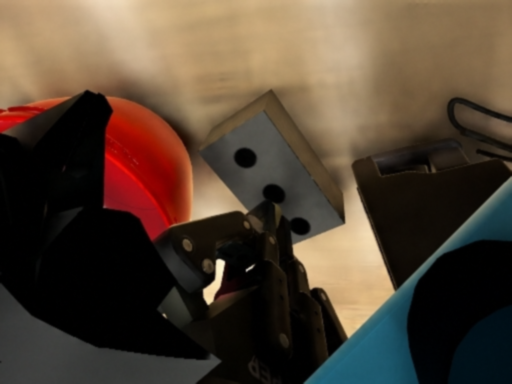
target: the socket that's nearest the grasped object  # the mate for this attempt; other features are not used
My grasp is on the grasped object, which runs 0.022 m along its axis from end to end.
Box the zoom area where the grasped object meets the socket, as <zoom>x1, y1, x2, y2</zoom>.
<zoom>220, 160, 320, 260</zoom>
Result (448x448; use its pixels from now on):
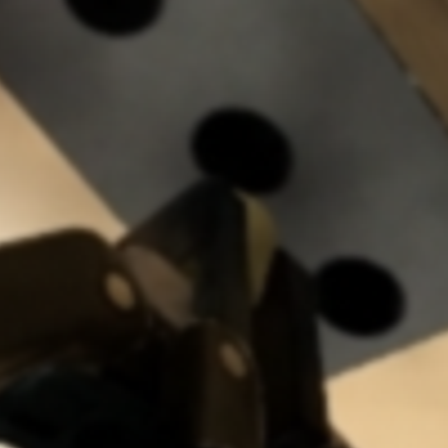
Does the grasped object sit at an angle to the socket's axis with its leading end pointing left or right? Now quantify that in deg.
Right, 5.5 degrees
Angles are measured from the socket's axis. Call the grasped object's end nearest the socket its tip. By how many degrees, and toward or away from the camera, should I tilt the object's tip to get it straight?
7.3 degrees, away from the camera.
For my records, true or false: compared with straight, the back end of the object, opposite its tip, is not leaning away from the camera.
False
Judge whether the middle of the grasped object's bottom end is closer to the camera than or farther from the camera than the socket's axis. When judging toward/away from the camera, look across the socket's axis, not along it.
Farther
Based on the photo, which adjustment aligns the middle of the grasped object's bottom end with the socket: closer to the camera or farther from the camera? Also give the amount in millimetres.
Closer, 7.1 mm
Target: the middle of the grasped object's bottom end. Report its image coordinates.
(234, 219)
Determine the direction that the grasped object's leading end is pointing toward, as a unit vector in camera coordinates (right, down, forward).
[0.27, -0.65, 0.71]
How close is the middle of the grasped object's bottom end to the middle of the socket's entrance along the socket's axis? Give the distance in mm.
6.2 mm
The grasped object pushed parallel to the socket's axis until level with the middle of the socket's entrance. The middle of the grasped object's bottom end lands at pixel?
(239, 193)
